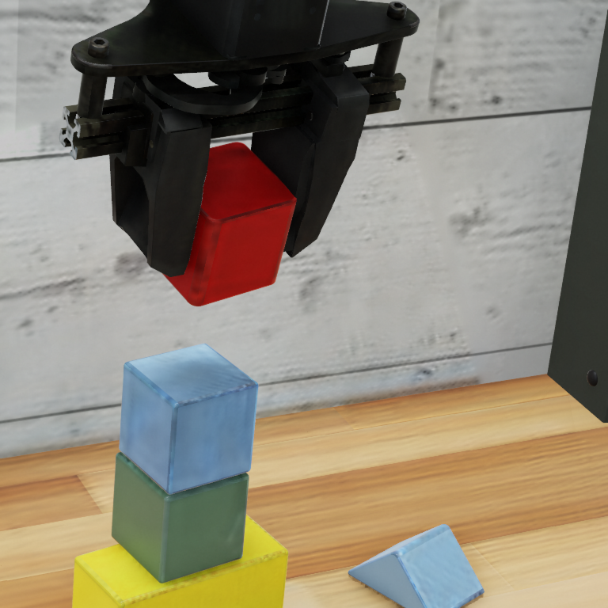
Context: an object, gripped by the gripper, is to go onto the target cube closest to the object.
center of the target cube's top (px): (191, 371)
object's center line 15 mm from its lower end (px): (217, 223)
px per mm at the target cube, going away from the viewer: 1.6
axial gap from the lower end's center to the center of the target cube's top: 36 mm
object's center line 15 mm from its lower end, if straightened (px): (211, 215)
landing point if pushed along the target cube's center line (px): (199, 379)
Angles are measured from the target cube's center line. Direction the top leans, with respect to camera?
Toward the camera.
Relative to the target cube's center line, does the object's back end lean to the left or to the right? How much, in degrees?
7 degrees right
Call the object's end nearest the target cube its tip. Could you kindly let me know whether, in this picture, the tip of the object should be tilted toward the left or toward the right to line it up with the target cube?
The tip should be tilted toward the right.
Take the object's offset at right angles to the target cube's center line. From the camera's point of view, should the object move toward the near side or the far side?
Toward the far side.
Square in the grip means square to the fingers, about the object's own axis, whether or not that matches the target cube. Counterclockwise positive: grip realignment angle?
-6°
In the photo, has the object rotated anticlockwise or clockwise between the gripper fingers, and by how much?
It has rotated 6° anticlockwise between the fingers.
